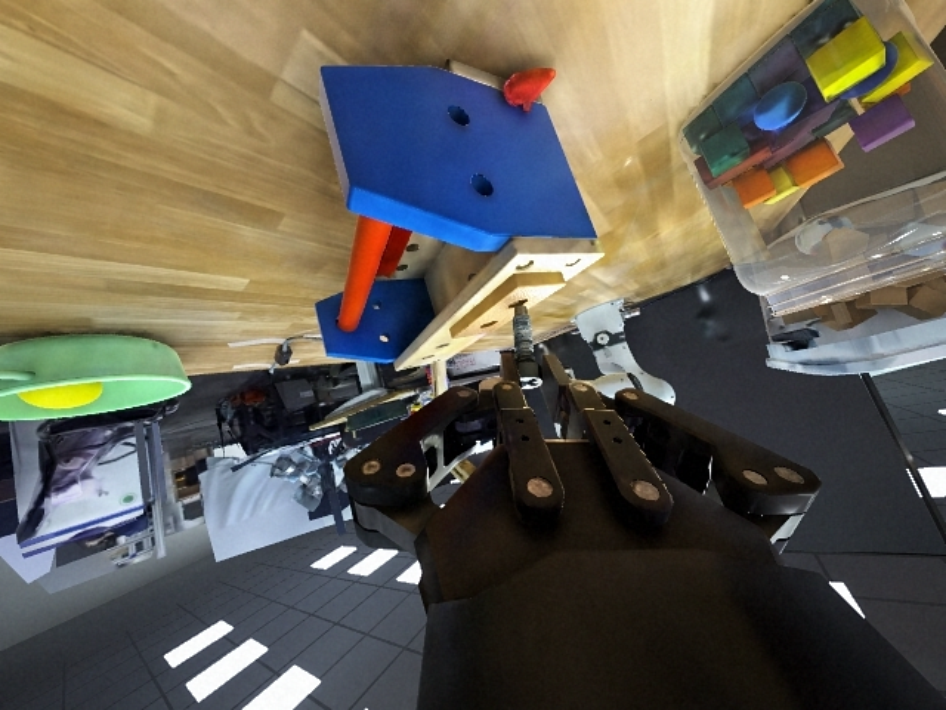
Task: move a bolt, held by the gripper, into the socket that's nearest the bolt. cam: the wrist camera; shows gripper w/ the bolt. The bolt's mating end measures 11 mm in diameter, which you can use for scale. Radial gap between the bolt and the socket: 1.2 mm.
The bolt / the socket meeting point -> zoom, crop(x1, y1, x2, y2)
crop(460, 230, 610, 380)
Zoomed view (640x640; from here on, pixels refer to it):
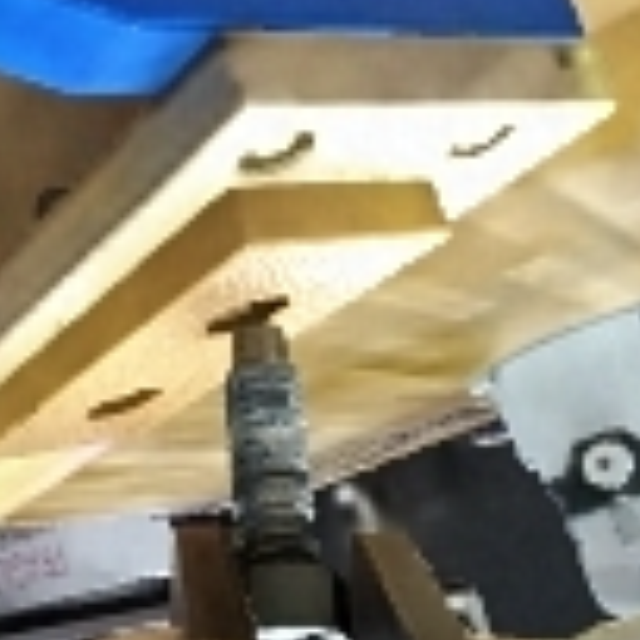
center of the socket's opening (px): [247, 317]
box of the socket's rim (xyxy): [205, 297, 291, 335]
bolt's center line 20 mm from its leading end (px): [268, 451]
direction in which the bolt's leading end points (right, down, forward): [-0.01, -0.91, 0.42]
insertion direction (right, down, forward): [-0.29, -0.95, 0.15]
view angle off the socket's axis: 75°
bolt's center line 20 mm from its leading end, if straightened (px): [300, 459]

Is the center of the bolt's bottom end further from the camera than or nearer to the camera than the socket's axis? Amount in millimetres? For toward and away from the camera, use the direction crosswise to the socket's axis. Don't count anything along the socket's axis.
Unclear from this view: somewhere between 9 mm nearer and 7 mm further. A closer look or another angle would help.

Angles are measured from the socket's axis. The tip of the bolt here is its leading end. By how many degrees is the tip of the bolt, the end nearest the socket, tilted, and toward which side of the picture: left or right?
11° to the right

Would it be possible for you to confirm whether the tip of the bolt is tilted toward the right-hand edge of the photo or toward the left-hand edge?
It is tilted toward the right-hand edge.

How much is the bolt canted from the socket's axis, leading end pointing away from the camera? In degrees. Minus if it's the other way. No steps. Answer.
20

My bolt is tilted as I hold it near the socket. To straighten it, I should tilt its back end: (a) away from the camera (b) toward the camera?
a
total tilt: 23°
